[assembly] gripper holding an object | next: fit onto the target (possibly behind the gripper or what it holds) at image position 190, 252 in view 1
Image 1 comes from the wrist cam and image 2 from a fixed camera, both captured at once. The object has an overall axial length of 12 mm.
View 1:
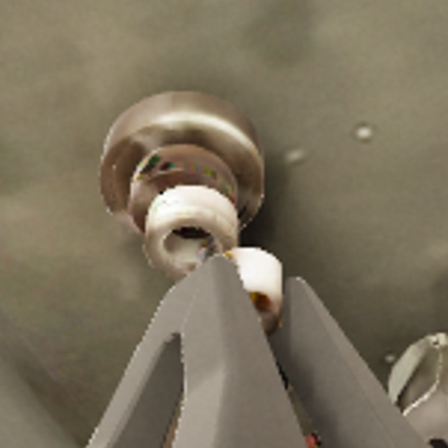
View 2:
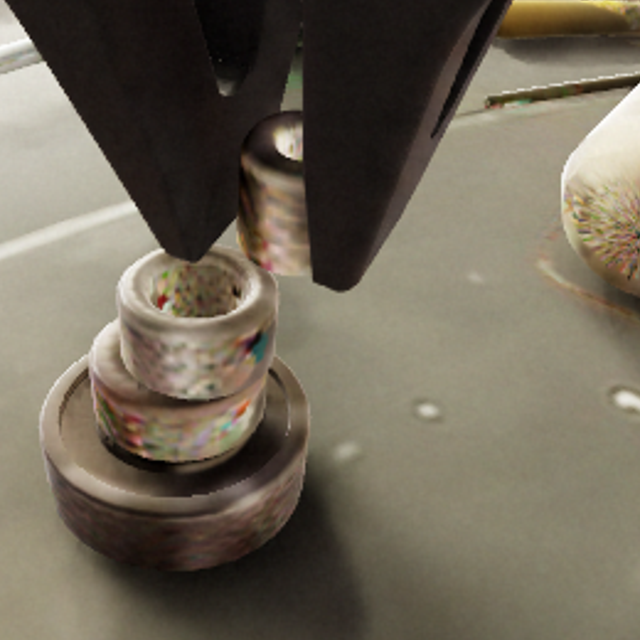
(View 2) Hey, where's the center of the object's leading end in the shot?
[294, 240]

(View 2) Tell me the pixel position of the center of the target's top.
[197, 282]

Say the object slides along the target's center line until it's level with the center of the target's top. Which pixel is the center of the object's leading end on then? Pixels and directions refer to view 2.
[291, 271]

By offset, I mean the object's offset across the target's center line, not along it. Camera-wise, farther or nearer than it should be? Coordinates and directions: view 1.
Nearer

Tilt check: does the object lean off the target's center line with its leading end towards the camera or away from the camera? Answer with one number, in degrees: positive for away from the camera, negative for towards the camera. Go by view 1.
-10

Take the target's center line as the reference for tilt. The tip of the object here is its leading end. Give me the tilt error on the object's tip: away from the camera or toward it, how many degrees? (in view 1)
Toward the camera, 10°

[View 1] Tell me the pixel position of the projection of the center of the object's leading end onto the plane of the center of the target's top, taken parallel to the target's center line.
[247, 251]

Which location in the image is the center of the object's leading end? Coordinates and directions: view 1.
[247, 265]

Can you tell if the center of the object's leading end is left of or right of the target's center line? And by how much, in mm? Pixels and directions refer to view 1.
right, 9.5 mm

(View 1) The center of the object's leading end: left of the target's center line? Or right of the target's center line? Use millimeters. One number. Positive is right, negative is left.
+9.5

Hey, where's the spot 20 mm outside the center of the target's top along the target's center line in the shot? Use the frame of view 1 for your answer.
[183, 336]

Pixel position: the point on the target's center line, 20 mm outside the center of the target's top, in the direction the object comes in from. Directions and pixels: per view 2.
[196, 94]
